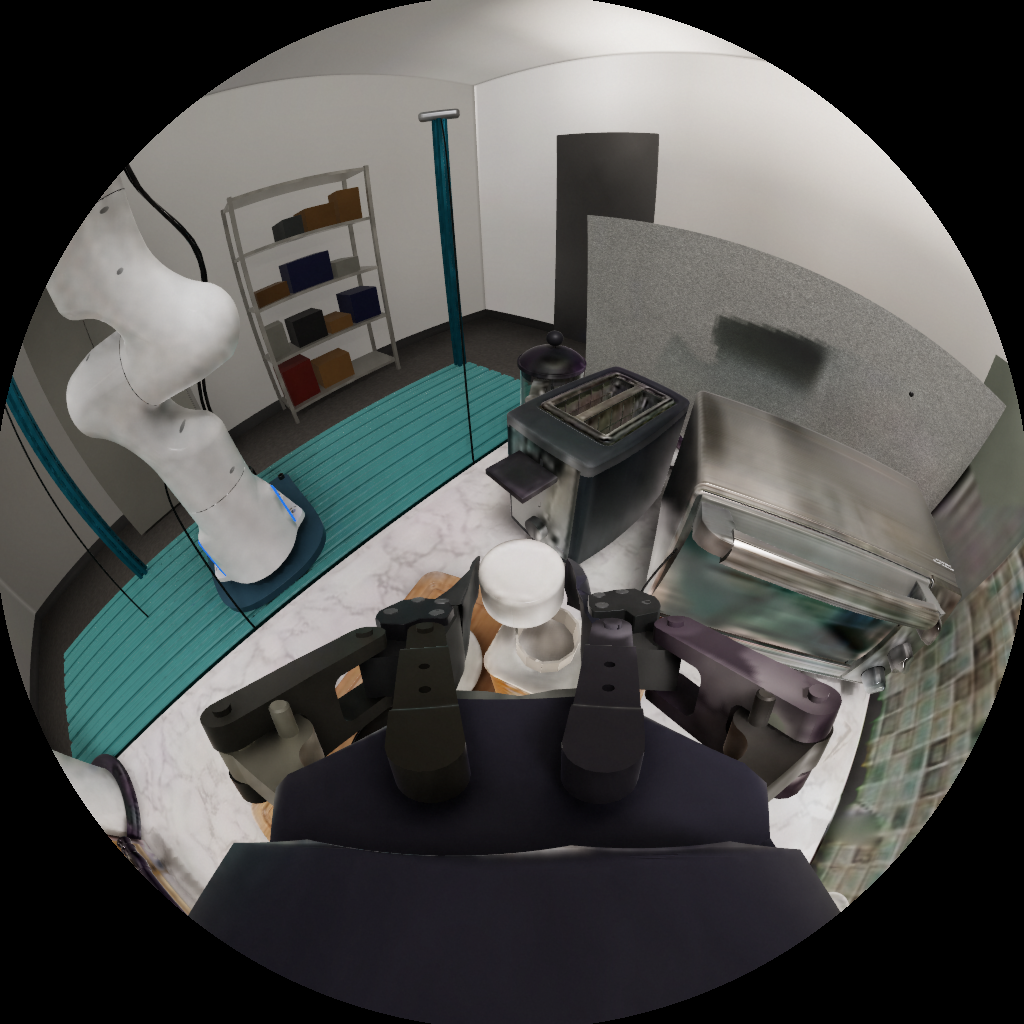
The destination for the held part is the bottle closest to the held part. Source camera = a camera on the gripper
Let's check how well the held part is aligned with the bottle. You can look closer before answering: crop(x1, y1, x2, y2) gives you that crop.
crop(400, 520, 590, 710)
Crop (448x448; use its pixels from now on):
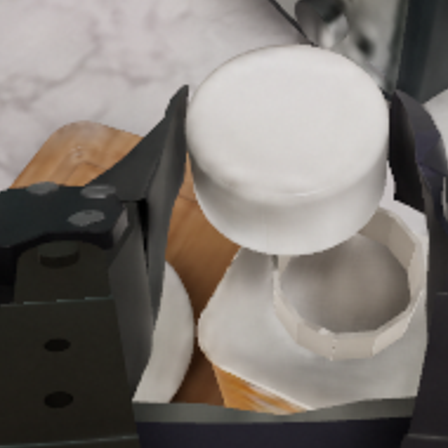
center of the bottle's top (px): [349, 266]
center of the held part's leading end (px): [289, 175]
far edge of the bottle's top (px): [353, 198]
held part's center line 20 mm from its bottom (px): [288, 117]
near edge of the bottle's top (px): [344, 340]
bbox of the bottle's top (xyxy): [272, 199, 426, 339]
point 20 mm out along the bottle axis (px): [354, 231]
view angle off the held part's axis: 36 deg
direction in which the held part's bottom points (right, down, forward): [0.04, 0.76, 0.65]
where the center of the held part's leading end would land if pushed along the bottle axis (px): [289, 220]
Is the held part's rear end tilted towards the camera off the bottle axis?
no
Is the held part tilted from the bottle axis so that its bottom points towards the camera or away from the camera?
towards
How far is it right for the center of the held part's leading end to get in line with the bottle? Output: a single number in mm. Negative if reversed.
15.0
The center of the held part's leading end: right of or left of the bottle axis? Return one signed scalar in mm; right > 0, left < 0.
-15.0
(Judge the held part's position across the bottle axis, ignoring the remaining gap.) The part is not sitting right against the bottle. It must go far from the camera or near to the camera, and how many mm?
Near to the camera, by 11.1 mm.
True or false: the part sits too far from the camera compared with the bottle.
True
